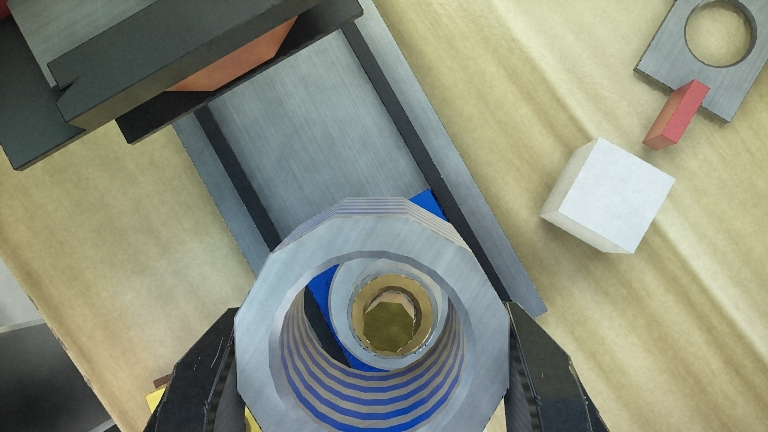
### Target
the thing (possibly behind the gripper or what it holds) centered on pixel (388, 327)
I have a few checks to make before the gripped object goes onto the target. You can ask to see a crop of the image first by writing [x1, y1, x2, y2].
[200, 112, 520, 432]
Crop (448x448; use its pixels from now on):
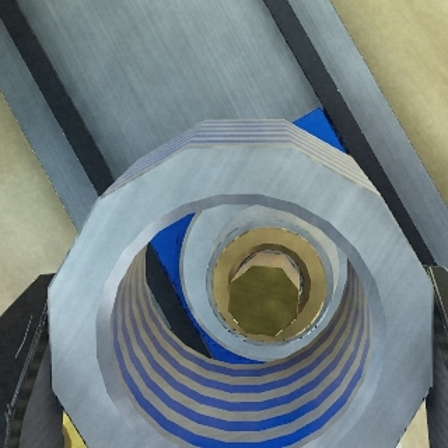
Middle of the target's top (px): (263, 301)
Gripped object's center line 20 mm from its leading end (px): (244, 292)
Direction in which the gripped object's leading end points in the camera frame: [0.00, -0.09, 1.00]
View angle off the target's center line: 6°
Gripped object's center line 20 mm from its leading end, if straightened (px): (239, 274)
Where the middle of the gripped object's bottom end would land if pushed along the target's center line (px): (247, 261)
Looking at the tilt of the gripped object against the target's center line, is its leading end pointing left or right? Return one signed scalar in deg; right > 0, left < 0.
-2
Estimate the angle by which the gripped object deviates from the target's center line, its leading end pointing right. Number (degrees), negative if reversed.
-2
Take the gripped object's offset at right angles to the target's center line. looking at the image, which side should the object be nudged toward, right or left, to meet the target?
right
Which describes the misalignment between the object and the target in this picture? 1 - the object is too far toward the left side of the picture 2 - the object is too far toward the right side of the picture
1
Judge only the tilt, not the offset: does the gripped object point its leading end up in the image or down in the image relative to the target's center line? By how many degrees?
7° up
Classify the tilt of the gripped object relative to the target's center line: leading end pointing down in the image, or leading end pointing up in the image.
Up
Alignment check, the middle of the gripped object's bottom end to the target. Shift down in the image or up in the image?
Down
